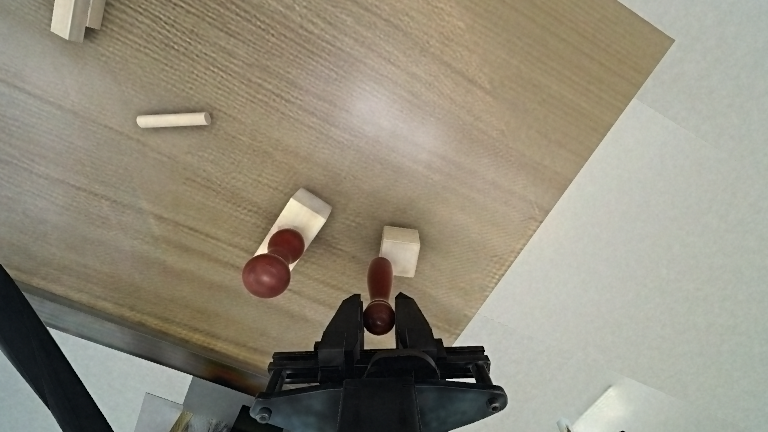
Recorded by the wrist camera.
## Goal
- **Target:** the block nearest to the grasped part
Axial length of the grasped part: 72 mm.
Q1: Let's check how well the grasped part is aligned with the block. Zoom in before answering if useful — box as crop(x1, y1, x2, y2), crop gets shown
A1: crop(300, 200, 430, 330)
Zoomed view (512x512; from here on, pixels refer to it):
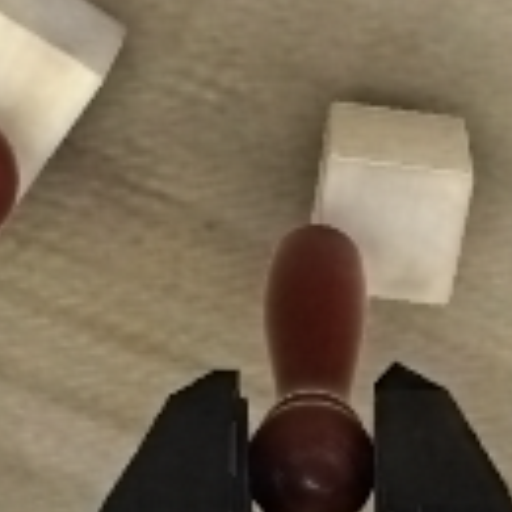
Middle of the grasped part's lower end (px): (316, 264)
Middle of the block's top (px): (389, 234)
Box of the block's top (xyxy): [306, 157, 475, 308]
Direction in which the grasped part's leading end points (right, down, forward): [0.00, -0.29, 0.96]
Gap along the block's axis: 2.2 mm
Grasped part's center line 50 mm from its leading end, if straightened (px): (314, 428)
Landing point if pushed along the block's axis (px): (316, 259)
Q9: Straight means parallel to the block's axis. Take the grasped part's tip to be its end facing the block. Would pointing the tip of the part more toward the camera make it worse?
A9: No
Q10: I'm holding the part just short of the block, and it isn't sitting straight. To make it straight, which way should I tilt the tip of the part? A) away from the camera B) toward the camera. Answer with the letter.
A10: B
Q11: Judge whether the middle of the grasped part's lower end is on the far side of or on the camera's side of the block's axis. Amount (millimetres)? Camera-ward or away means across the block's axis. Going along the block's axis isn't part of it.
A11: Far side, 4.7 mm
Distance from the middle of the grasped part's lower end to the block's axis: 15.1 mm
